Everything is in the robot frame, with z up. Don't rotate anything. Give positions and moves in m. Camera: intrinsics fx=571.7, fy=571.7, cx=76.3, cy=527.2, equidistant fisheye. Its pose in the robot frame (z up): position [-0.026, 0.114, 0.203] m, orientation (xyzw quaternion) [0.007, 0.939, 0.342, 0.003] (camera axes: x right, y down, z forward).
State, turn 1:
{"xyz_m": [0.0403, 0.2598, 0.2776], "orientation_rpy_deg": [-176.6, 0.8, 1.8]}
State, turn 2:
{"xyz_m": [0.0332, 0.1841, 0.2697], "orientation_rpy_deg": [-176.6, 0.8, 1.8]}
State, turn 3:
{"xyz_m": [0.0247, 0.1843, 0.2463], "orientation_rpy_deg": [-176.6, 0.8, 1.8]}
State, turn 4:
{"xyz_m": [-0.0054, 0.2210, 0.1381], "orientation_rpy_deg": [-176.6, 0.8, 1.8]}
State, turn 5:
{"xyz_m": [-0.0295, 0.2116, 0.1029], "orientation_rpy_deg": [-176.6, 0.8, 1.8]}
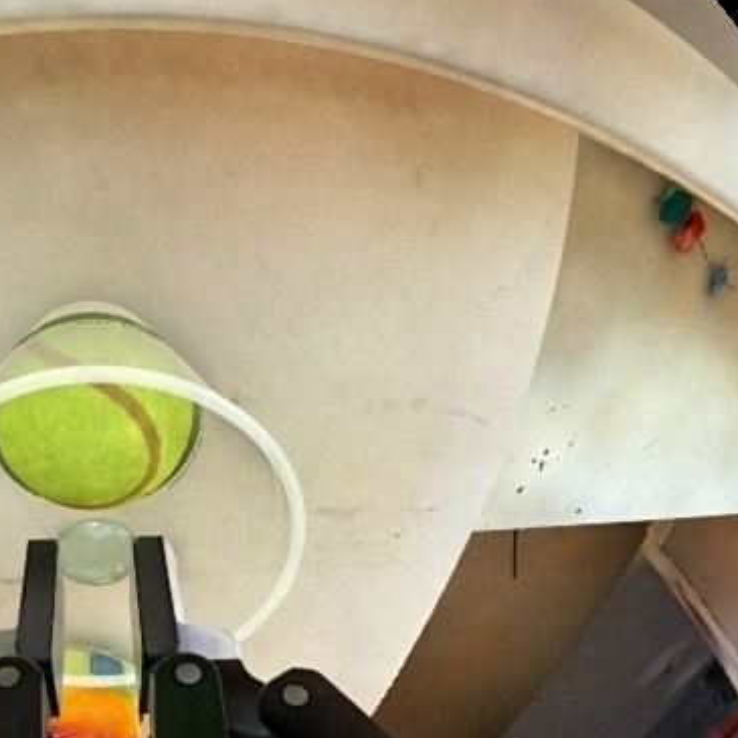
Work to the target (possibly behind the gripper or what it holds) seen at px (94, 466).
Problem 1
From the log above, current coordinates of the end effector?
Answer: [-0.0295, 0.2116, 0.1029]

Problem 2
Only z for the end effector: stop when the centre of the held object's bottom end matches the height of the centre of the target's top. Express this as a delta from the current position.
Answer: [0.0000, 0.0000, -0.0304]

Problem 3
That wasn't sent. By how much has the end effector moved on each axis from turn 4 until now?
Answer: [-0.0241, -0.0094, -0.0352]
